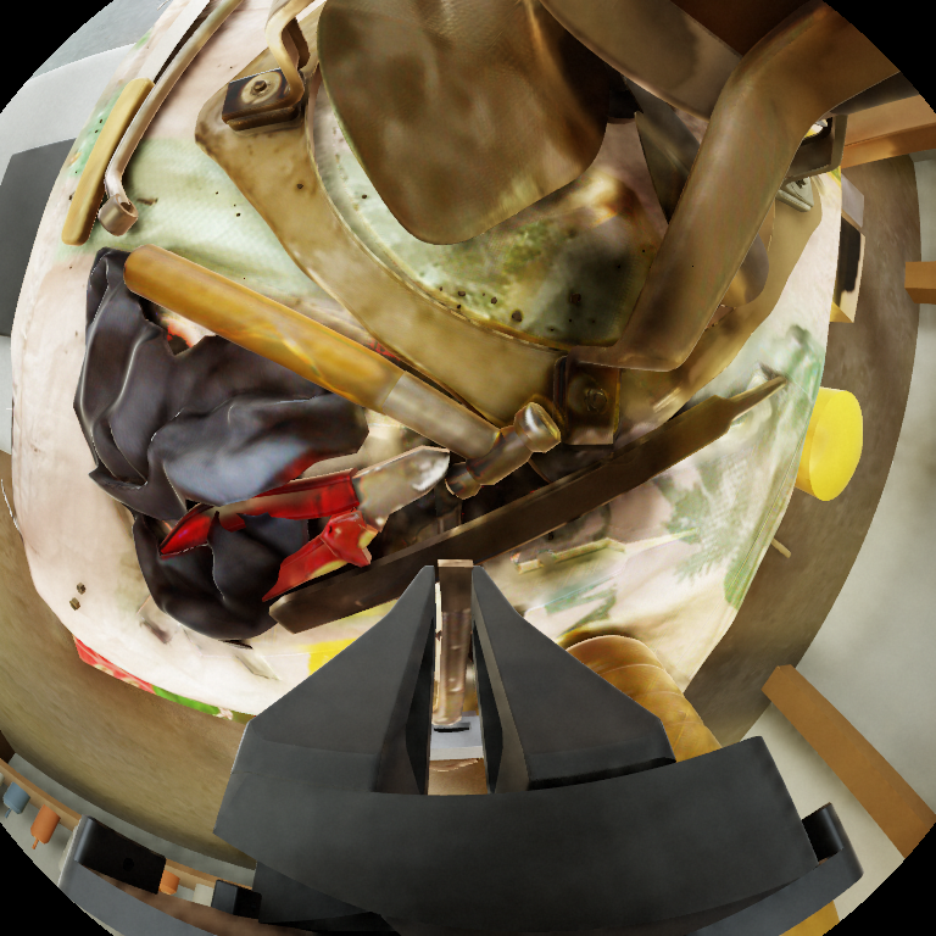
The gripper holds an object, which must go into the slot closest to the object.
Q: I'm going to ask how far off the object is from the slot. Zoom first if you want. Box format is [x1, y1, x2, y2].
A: [390, 630, 520, 760]
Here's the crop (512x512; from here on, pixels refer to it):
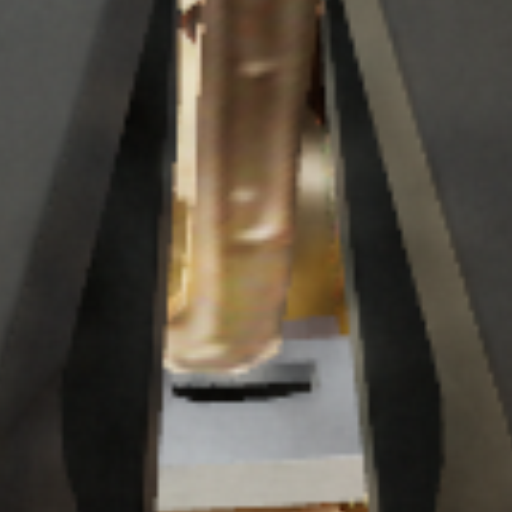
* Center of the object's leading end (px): (209, 367)
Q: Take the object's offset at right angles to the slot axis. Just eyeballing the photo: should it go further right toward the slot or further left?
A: It should go further right.
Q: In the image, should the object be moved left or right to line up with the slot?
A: Right
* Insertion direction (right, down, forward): [-0.07, 0.78, 0.62]
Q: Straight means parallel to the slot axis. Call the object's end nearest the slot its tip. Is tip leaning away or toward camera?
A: toward
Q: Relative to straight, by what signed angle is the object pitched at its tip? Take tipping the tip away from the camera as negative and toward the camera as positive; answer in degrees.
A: +5°
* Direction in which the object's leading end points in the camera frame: [-0.06, 0.84, 0.54]
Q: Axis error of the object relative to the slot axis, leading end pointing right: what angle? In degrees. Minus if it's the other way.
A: 2
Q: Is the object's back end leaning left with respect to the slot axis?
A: Yes
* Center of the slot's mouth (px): (245, 382)
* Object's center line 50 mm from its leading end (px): (213, 198)
